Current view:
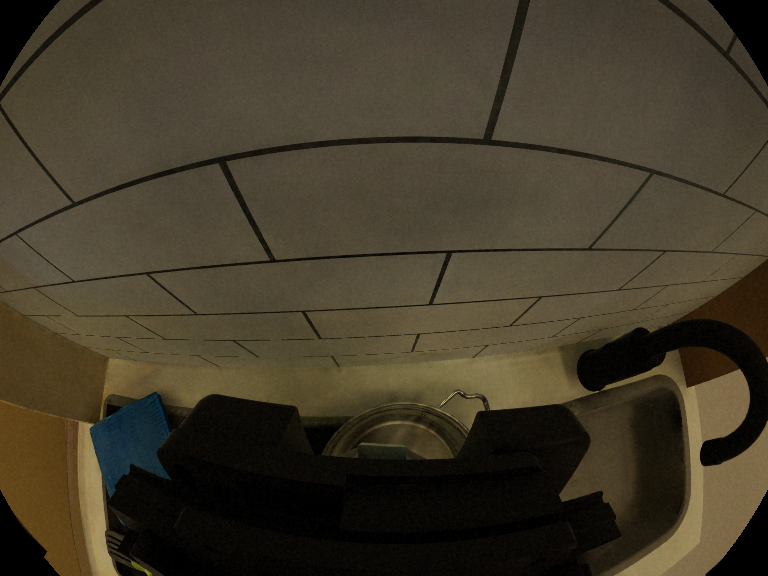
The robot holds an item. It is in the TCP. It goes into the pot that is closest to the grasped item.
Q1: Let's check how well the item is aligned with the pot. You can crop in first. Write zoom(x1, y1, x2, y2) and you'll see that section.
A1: zoom(220, 266, 530, 576)
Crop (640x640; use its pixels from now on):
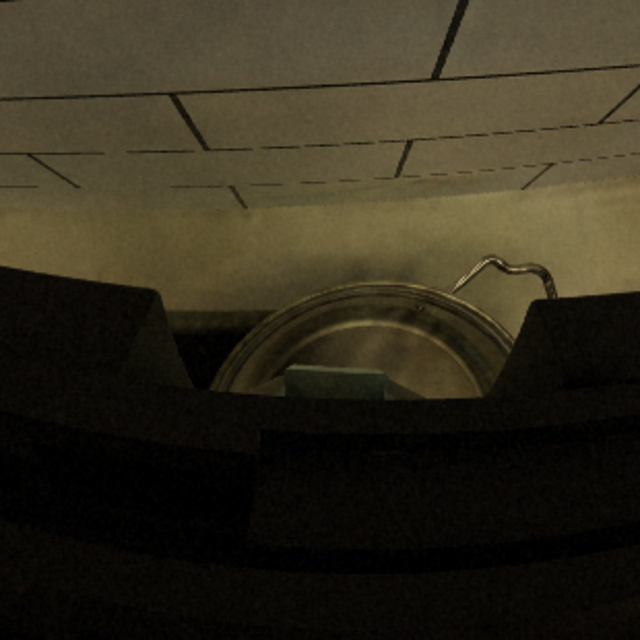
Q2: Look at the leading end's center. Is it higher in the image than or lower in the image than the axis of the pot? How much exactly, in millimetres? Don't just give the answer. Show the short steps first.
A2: Leading end at (333, 408), pot at (378, 450)
Gap along the axis ≈ 7.4 mm
Pushed straight in, it lands at (333, 405)
Its miss has a component of 45.4 px toward the top of the picture
Scale that way ≈ 3.35 px/mm
Offset = 45.4 / 3.35 = 13.6 mm
Answer: 13.6 mm higher
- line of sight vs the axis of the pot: 12°
